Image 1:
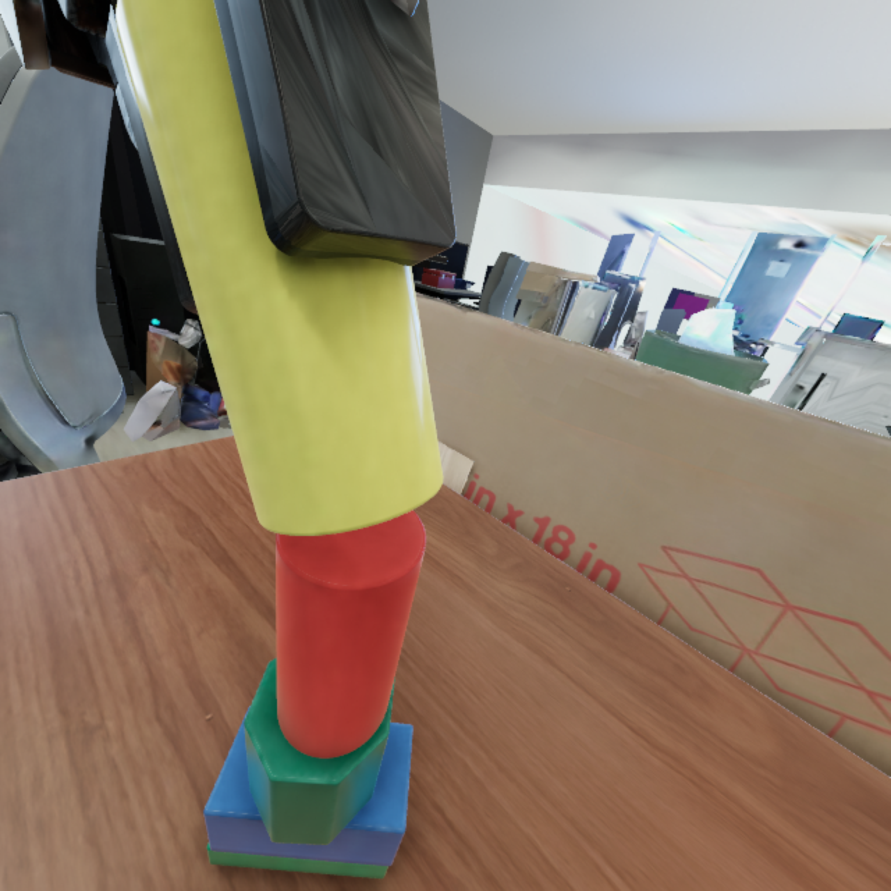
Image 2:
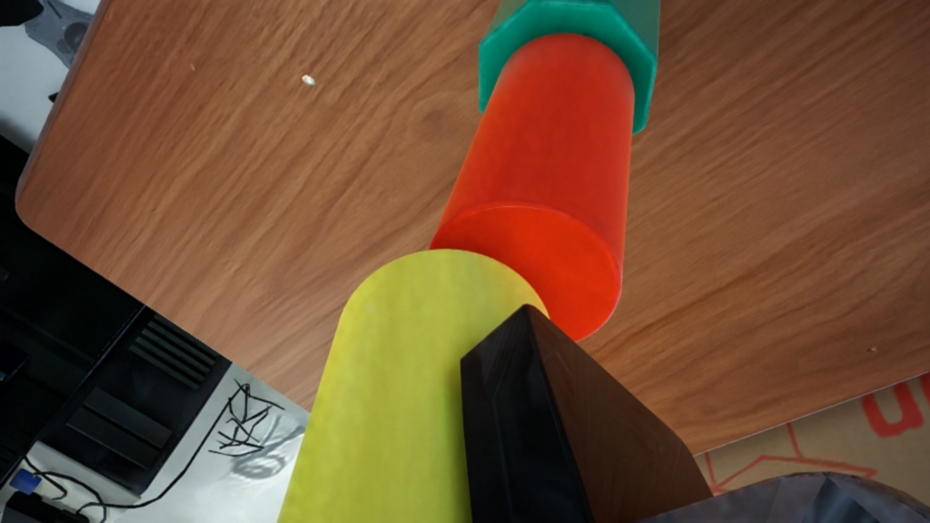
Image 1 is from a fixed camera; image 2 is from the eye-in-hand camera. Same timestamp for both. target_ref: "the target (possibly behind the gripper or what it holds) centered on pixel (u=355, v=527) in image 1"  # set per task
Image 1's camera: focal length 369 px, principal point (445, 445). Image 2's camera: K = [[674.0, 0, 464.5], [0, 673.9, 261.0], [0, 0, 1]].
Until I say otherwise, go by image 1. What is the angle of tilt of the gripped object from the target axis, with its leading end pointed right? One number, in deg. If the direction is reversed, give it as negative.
17

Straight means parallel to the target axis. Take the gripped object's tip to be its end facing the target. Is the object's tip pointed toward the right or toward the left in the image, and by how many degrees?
Toward the right, 17°

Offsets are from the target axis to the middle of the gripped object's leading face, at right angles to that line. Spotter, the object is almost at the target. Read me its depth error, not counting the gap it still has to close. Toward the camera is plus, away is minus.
+8.2 mm

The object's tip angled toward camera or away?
toward

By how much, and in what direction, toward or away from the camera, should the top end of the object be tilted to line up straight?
17° toward the camera
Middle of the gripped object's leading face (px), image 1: (356, 494)
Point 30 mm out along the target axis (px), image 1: (371, 390)
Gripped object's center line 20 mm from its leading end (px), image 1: (331, 374)
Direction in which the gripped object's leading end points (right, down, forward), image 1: [0.13, 0.96, 0.23]
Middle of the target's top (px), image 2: (520, 284)
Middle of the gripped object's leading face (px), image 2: (445, 347)
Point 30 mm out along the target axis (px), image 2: (481, 452)
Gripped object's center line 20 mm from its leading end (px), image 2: (446, 436)
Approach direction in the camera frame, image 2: [0.21, -0.64, 0.74]
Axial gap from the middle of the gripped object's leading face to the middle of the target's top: 14.4 mm
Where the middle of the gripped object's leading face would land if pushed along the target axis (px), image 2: (467, 279)
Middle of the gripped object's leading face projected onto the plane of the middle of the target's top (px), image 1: (349, 557)

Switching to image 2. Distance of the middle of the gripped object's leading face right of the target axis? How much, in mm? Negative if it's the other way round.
-8.0

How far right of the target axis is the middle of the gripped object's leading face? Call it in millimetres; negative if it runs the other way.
-8.0
